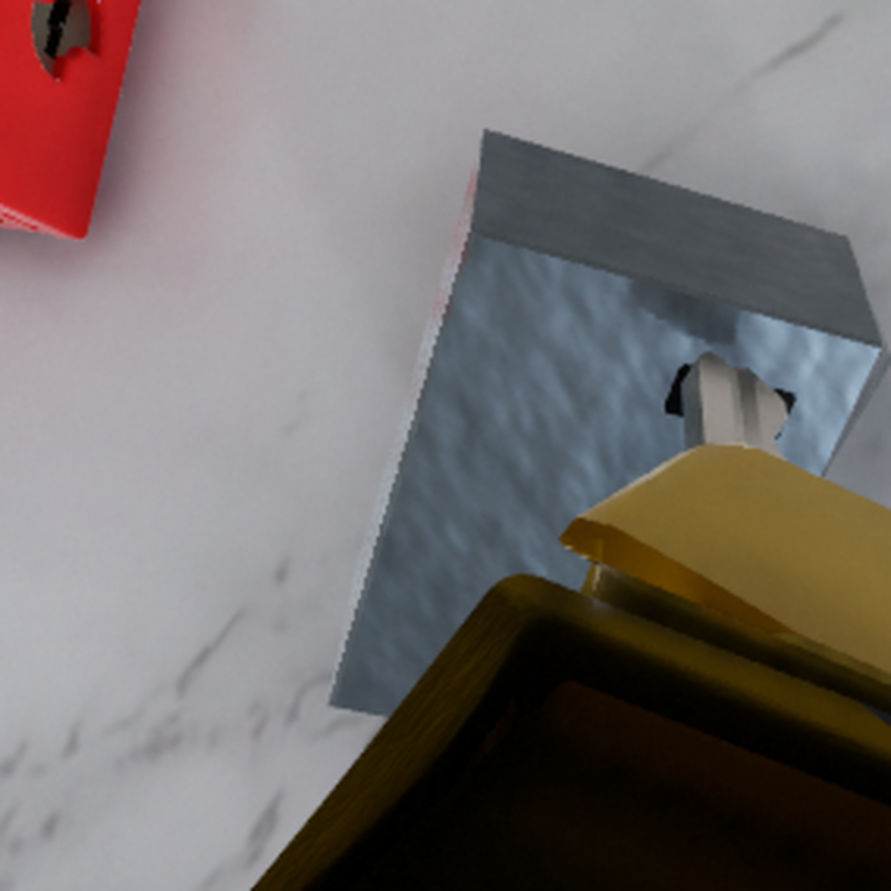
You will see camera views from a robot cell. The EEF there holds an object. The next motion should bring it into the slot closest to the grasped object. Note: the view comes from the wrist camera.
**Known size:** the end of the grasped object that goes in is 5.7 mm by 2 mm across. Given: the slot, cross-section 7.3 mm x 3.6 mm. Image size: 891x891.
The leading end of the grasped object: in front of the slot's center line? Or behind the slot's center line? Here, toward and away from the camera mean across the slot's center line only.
in front

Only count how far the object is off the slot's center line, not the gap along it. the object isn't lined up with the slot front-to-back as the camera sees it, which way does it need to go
back, away from the camera

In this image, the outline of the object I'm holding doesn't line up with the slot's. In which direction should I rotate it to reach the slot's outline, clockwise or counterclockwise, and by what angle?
Counterclockwise, 7°.
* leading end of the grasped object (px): (725, 368)
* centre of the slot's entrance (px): (729, 403)
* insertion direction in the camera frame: [-0.09, -0.54, 0.84]
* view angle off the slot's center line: 33°
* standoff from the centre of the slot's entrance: 2.0 mm
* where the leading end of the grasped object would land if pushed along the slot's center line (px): (722, 350)
